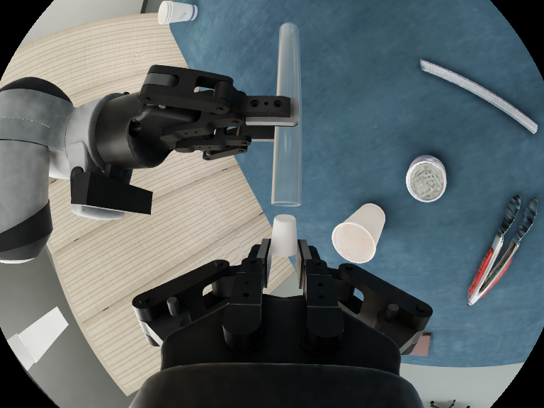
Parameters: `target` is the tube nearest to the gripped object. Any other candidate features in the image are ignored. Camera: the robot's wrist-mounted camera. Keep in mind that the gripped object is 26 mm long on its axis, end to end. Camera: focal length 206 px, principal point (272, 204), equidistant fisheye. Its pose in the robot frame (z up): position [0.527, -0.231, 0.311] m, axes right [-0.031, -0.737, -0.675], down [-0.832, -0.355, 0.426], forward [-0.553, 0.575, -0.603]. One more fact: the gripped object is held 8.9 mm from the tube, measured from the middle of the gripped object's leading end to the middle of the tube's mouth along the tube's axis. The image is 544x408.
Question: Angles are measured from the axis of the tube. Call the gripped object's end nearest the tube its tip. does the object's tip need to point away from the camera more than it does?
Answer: yes

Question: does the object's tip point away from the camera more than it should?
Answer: no

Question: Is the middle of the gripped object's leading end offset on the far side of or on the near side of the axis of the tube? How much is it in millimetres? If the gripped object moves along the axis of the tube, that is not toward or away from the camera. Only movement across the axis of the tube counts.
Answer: Can't tell exactly from this view: probably between 9.0 mm to the near side and 16.0 mm to the far side. I'd look again from closer, or from another side.

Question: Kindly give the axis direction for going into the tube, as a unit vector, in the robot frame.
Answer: [0.76, 0.39, -0.53]

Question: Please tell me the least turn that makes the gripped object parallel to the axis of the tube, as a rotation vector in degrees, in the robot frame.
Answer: [0, 19, 14]

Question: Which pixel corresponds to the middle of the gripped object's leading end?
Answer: (285, 217)

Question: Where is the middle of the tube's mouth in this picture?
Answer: (286, 204)

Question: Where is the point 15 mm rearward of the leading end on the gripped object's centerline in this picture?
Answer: (284, 236)

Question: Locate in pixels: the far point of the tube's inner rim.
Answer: (286, 206)

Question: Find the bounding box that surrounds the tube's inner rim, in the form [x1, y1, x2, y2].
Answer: [272, 203, 299, 206]

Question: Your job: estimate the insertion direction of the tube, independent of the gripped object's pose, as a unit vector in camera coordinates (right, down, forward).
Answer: [0.05, -0.99, 0.12]

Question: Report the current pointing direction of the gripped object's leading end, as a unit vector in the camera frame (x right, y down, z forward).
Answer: [0.01, -0.96, -0.28]

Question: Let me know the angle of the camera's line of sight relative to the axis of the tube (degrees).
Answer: 83.2

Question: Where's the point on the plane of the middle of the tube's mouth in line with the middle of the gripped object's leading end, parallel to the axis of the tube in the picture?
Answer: (285, 205)

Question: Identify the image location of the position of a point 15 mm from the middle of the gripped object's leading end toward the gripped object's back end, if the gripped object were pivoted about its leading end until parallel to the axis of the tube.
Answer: (284, 238)

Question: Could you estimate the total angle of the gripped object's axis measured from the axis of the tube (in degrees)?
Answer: 23.5
